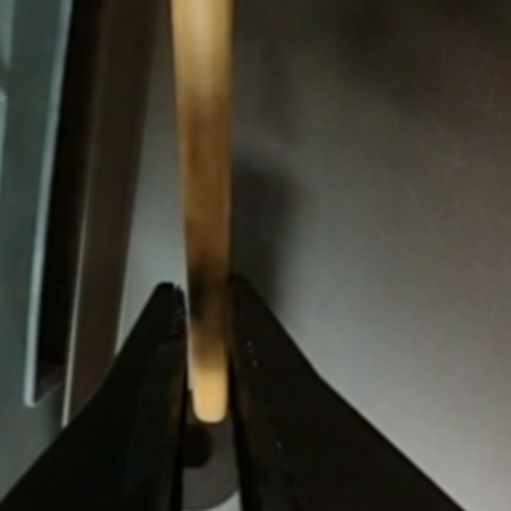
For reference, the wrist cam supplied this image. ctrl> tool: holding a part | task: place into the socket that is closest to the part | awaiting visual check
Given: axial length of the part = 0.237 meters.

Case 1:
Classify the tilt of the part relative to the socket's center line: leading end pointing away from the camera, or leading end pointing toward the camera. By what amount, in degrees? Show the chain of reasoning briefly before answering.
If it were straight, the part would be seen about 30° from end-on
It's seen about 30° from end-on
Its rear end leans 30 - 30 = 0°
Answer: 0 degrees

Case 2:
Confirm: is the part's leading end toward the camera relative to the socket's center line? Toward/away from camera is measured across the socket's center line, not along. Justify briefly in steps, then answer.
Leading end at (210,407), socket at (190,445)
Gap along the axis ≈ 10.6 mm
Pushed straight in, it lands at (211,433)
Its miss has a component of 11.0 px away from the camera
Scale that way ≈ 4.5 px/mm
Offset = 11.0 / 4.5 = 2.4 mm
Answer: No
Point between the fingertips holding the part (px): (210,307)
